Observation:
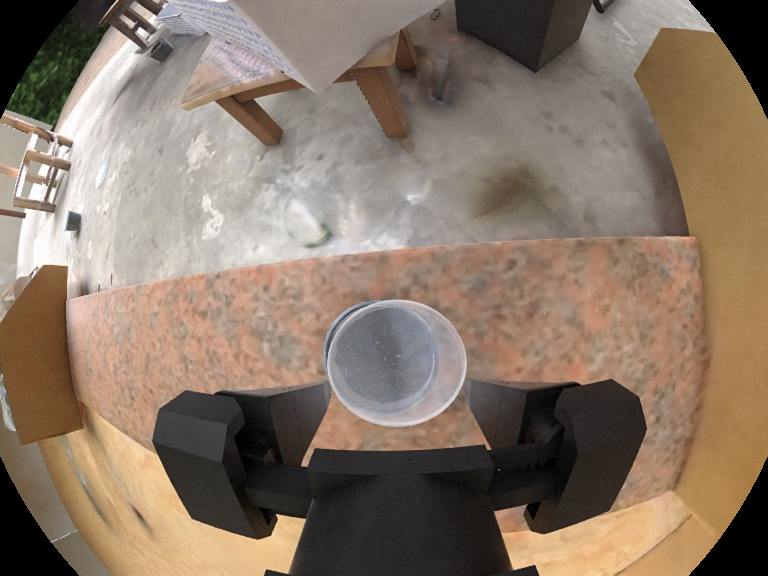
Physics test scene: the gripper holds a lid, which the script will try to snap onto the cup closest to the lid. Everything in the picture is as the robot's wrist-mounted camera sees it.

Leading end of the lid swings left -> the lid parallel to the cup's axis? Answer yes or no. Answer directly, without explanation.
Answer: No

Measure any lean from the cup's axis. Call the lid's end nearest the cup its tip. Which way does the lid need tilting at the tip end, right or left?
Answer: Right

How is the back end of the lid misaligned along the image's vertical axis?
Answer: Tilted down

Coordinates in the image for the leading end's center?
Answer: (397, 366)

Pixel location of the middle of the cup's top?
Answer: (377, 360)

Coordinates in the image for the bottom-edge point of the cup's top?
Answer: (377, 416)

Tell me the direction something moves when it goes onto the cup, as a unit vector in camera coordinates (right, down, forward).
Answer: [0.24, 0.02, 0.97]

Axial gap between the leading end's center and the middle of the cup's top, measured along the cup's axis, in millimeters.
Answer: 12.9 mm

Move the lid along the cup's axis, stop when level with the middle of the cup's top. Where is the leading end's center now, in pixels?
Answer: (400, 362)
